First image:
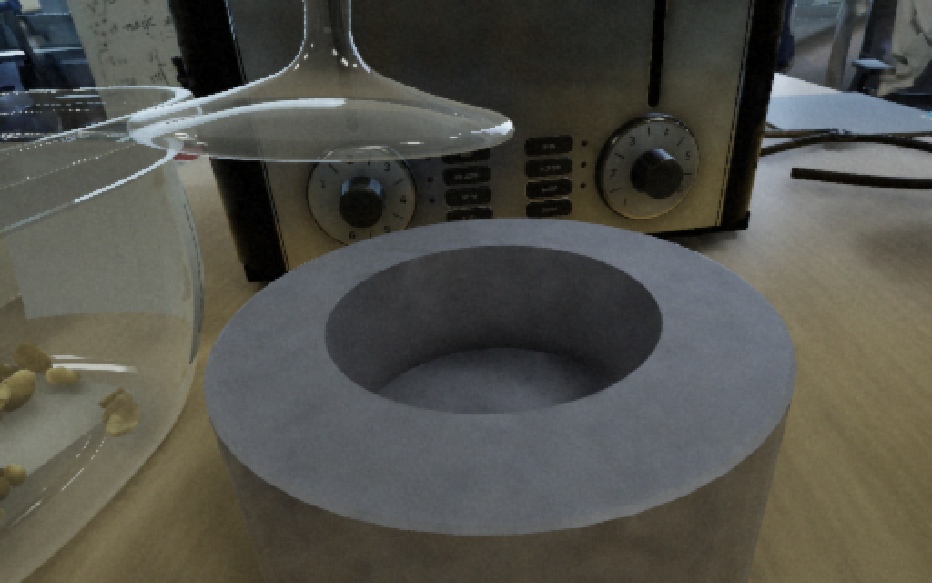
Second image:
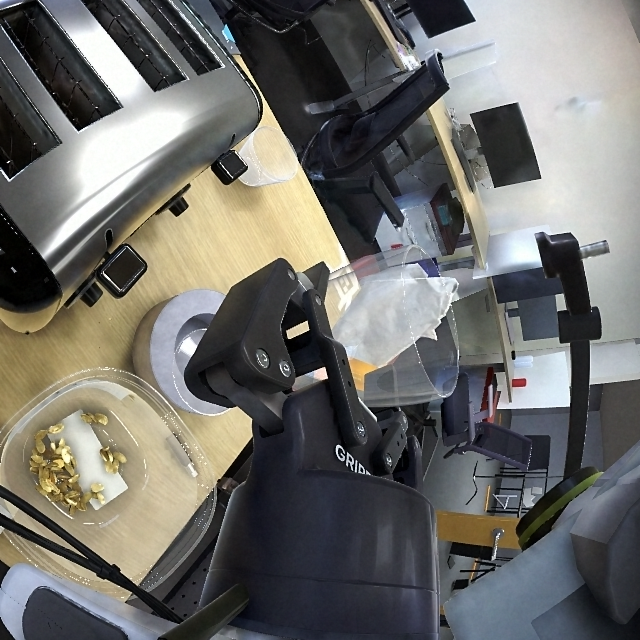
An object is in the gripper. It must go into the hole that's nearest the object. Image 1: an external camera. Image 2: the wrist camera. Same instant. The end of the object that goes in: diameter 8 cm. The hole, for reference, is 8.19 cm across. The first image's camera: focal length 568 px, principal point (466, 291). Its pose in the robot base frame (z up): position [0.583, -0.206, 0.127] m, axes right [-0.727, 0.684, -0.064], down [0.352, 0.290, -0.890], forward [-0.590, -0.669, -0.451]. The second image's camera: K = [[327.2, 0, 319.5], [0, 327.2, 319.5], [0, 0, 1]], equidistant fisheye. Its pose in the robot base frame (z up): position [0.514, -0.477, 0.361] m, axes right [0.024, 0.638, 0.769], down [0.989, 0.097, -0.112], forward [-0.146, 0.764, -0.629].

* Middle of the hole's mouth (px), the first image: (490, 308)
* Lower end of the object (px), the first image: (333, 129)
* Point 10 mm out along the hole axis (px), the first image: (488, 272)
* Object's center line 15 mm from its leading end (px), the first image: (329, 56)
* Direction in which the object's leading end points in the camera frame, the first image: [-0.03, 0.92, 0.39]
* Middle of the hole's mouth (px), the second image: (208, 351)
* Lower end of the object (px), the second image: (210, 372)
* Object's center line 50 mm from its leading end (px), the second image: (244, 365)
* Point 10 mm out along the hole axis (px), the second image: (213, 351)
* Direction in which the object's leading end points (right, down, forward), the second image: [-0.77, 0.22, 0.60]
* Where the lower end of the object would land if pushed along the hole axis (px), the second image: (188, 371)
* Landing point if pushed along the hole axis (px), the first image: (363, 308)
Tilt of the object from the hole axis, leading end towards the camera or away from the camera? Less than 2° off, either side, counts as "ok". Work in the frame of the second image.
ok
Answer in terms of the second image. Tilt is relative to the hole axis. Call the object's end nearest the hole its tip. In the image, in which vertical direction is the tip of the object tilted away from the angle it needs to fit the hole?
Down
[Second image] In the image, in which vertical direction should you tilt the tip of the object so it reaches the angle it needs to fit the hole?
Up
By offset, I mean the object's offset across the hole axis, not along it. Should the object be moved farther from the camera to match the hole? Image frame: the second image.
Yes
